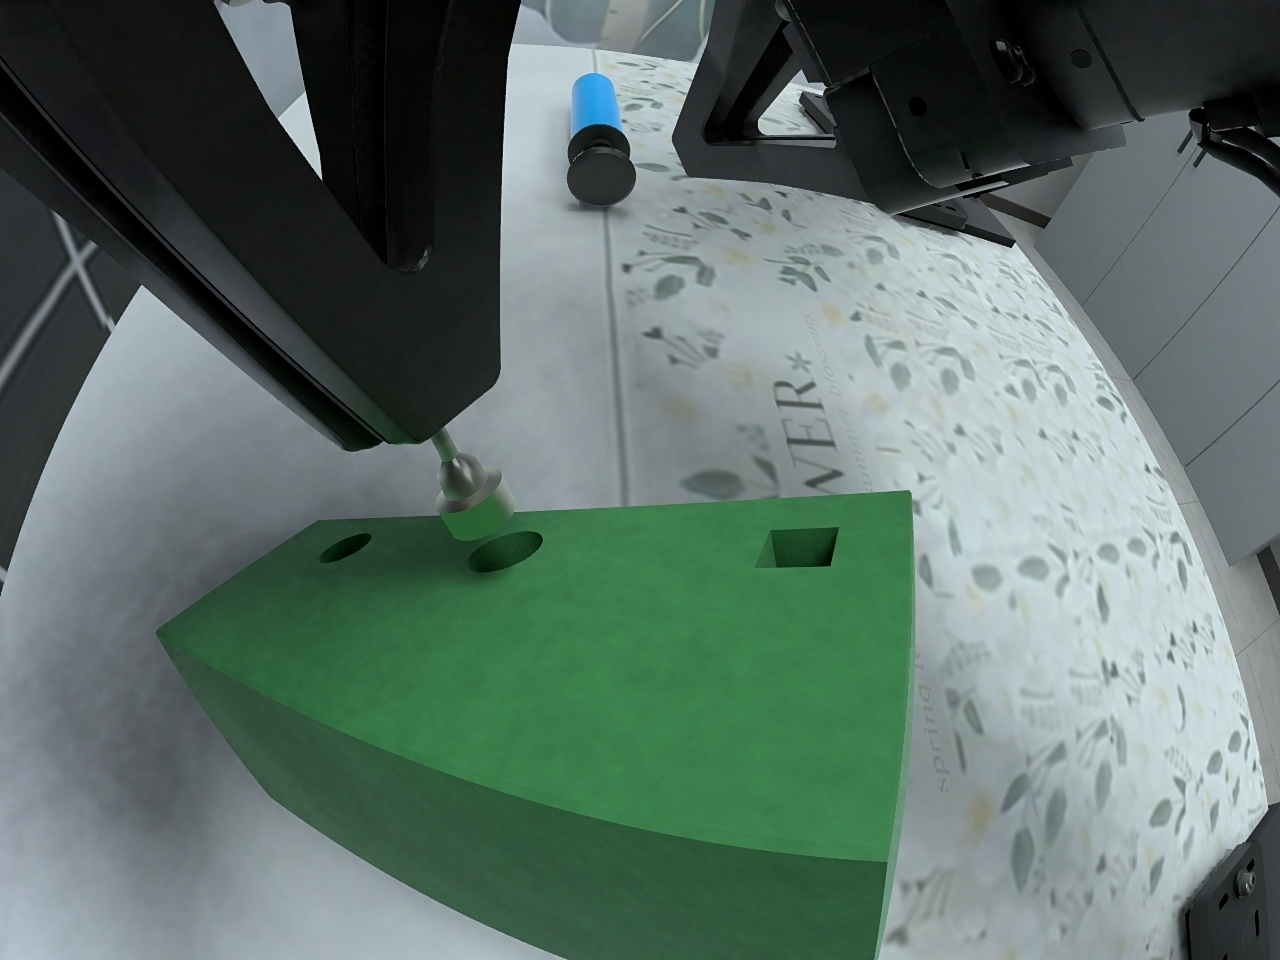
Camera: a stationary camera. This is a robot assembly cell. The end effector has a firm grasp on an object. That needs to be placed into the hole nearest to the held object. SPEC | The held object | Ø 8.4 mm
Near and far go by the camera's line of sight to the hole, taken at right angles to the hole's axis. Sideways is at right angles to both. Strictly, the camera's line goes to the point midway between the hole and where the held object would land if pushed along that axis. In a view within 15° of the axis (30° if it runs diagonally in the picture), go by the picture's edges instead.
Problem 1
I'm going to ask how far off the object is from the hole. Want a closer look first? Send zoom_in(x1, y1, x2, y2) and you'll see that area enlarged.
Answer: zoom_in(350, 340, 680, 670)
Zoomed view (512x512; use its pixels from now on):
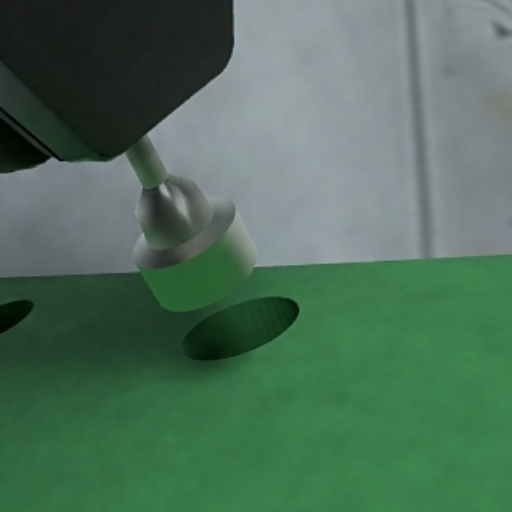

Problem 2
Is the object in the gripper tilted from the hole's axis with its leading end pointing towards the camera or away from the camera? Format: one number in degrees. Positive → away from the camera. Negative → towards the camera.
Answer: +11

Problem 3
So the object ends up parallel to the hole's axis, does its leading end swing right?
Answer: no

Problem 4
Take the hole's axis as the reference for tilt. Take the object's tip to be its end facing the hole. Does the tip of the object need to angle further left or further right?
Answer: Further left

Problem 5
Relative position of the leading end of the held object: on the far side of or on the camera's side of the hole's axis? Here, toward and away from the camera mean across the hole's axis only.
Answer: camera's side

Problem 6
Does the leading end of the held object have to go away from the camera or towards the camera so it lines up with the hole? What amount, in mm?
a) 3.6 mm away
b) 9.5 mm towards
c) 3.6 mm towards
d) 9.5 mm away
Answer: d
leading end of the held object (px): (206, 273)
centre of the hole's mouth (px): (239, 327)
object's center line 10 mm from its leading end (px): (146, 163)
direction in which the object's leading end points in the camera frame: [0.29, 0.79, 0.54]
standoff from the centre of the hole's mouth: 8.9 mm
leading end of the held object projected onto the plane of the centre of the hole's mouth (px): (246, 374)
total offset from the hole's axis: 9.5 mm
